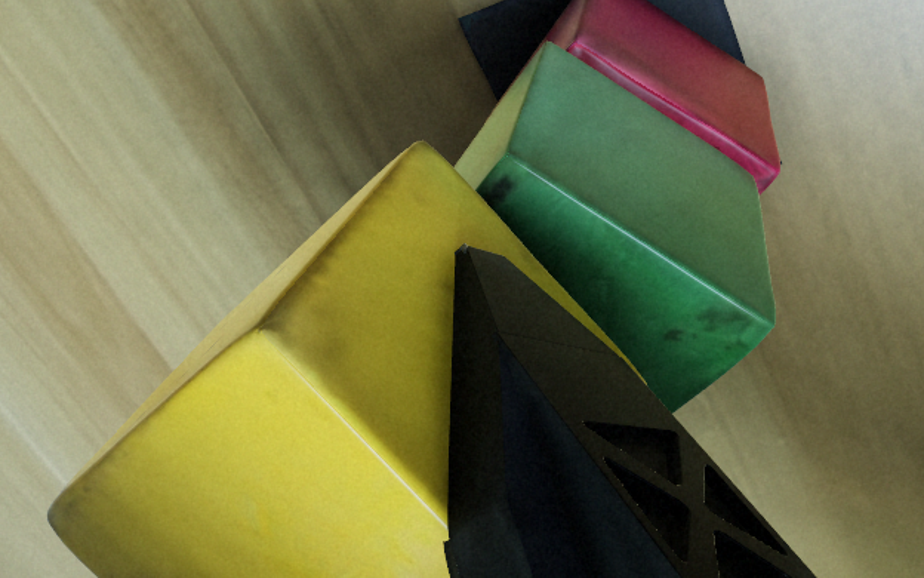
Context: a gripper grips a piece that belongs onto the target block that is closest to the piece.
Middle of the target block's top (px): [549, 339]
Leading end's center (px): [429, 339]
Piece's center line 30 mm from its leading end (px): [333, 514]
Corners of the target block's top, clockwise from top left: [504, 149], [785, 330], [585, 489], [358, 346]
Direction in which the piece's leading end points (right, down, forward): [0.35, -0.42, 0.84]
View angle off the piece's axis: 38°
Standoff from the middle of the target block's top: 9.8 mm
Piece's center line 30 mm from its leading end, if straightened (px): [349, 540]
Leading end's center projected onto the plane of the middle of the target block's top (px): [447, 293]

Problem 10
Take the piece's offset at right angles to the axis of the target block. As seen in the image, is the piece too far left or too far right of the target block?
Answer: Too far left

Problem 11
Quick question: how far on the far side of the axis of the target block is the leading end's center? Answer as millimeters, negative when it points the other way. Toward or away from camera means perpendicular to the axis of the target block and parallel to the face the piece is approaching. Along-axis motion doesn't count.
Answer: -2.3

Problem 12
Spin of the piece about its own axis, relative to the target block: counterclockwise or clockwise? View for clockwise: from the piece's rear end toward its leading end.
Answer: Clockwise

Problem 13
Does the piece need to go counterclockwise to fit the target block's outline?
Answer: Yes

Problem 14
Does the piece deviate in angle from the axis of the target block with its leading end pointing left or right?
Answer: Right

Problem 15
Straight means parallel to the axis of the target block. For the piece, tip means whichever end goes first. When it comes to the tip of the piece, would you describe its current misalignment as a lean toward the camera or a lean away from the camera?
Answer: Away

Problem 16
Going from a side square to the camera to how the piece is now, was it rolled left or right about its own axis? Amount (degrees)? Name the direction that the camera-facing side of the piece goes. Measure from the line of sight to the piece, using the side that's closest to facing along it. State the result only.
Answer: Right, 21°

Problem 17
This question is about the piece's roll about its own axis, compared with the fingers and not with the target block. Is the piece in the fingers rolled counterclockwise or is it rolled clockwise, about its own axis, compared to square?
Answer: Clockwise
